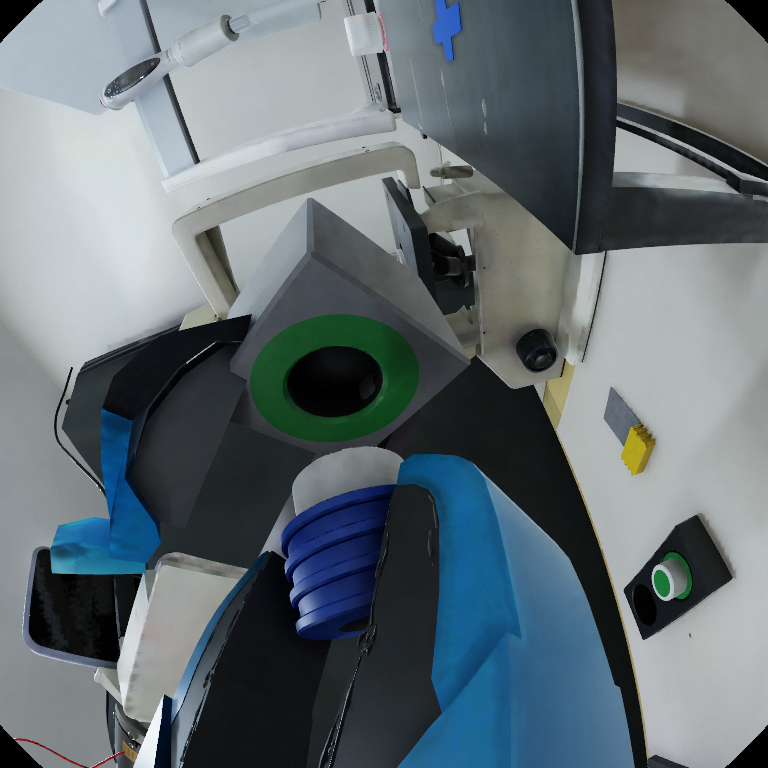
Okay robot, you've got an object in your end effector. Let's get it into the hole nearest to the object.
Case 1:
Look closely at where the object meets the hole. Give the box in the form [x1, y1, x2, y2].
[190, 320, 540, 670]
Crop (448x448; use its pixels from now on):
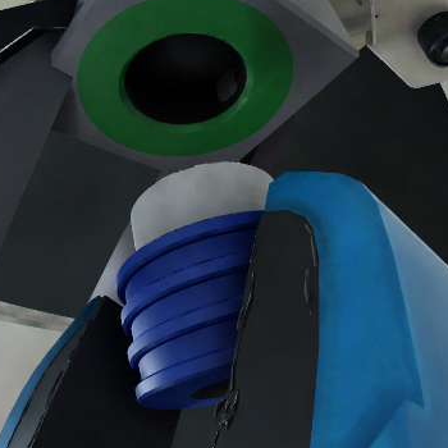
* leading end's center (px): [204, 206]
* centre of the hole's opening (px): [186, 87]
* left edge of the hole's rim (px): [121, 96]
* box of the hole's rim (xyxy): [120, 34, 250, 131]
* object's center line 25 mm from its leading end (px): [235, 312]
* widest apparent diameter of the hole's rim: 130 px
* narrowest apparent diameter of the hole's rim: 96 px
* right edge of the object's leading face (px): [274, 188]
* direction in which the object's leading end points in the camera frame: [-0.28, -0.66, 0.70]
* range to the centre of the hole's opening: 12.0 cm
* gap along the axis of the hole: 35.8 mm
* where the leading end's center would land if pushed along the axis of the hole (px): [186, 92]
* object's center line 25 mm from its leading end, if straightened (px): [223, 314]
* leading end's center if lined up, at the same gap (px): [204, 200]
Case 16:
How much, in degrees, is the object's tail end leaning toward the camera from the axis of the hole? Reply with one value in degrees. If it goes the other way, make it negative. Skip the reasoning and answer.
-0.6
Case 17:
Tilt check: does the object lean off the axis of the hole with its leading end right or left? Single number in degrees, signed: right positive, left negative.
-5.0
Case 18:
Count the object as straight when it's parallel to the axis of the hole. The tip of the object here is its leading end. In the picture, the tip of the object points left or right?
left
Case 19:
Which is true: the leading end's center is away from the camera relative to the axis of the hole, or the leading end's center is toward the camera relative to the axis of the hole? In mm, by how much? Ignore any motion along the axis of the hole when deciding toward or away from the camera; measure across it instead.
away, 2.0 mm
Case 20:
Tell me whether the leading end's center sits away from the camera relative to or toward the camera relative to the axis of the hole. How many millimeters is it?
away, 2.0 mm
